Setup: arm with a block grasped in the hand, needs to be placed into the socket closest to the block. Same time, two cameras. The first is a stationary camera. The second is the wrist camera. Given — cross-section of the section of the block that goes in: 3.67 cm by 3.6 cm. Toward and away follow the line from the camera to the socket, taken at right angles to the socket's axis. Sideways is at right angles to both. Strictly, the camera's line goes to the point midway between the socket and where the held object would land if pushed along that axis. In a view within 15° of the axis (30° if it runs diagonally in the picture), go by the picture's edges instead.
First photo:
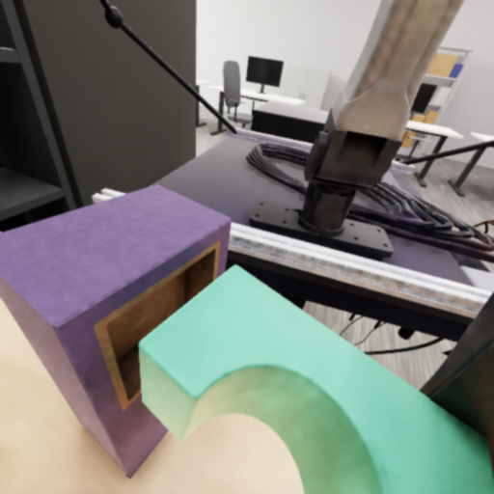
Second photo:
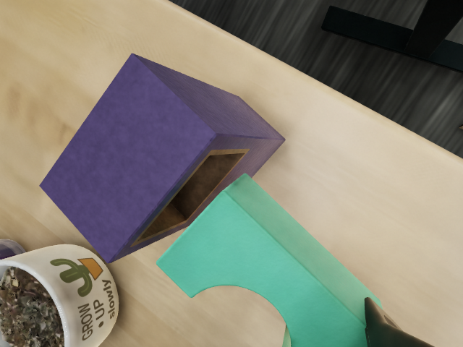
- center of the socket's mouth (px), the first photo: (173, 321)
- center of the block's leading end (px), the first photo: (189, 330)
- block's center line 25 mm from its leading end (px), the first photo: (252, 385)
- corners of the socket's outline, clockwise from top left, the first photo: (105, 325), (215, 248), (209, 320), (128, 401)
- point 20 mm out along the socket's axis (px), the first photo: (220, 355)
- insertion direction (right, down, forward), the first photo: [-0.83, -0.41, 0.36]
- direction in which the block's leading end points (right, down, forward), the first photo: [-0.80, -0.52, 0.30]
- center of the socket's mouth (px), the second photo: (196, 193)
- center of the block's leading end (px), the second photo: (203, 213)
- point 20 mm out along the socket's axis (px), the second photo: (232, 229)
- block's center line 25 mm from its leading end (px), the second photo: (251, 260)
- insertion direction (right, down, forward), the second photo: [-0.70, -0.69, 0.19]
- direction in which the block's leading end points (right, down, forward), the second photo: [-0.72, -0.69, 0.06]
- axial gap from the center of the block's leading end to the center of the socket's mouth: 8.5 mm
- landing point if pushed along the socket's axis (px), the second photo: (188, 197)
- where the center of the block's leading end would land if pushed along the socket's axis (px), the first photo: (169, 316)

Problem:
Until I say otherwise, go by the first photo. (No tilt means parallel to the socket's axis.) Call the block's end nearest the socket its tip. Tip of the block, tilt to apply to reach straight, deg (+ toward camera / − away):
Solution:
-6°

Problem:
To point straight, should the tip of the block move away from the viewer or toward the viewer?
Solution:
away

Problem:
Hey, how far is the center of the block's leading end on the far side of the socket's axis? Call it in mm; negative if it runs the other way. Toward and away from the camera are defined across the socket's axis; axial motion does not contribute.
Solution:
-5.1

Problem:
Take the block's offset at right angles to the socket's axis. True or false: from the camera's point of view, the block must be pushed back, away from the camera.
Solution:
True

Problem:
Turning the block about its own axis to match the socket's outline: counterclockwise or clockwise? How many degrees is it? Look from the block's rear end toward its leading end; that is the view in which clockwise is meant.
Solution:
1 degree clockwise

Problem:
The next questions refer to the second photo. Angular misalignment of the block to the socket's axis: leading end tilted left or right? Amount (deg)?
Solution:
1 degree left

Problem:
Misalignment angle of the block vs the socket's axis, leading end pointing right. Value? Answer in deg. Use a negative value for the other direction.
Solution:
-1
